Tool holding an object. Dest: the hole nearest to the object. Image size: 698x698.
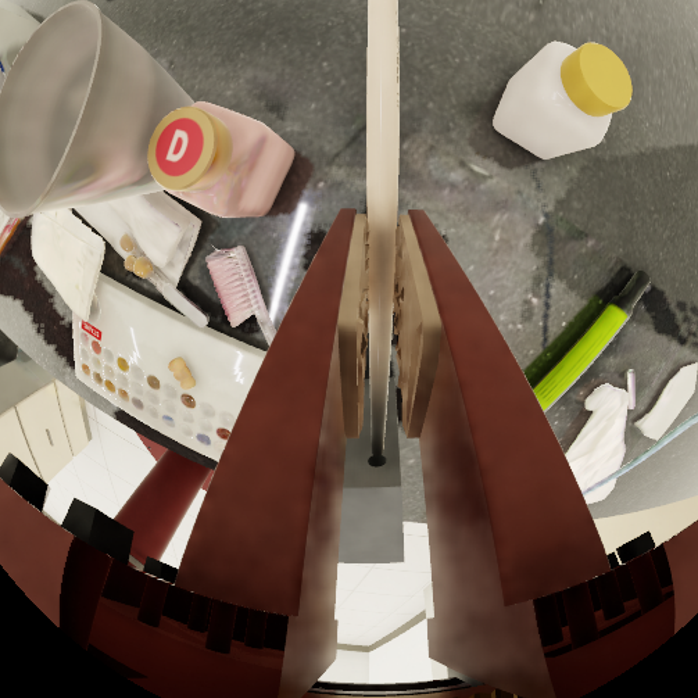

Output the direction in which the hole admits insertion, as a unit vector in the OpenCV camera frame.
[0.08, 0.98, 0.20]
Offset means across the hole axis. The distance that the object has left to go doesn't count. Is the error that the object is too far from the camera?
No
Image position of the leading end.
(377, 453)
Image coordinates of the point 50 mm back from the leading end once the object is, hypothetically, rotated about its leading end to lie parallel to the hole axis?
(364, 323)
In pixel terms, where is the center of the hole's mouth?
(377, 460)
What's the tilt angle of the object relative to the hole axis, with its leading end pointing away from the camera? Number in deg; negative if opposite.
14
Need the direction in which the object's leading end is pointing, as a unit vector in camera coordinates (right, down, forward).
[0.00, 0.91, 0.42]
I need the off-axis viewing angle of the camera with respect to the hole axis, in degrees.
46 deg
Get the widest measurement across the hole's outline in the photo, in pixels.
19 px
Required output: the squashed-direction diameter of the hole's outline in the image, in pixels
12 px
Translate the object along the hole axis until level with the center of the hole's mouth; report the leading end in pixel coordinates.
(378, 463)
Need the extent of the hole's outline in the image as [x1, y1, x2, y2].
[367, 454, 386, 467]
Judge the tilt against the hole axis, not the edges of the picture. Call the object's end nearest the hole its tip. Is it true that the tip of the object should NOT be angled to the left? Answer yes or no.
yes
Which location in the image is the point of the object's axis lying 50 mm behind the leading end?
(380, 342)
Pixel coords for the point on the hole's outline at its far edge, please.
(376, 454)
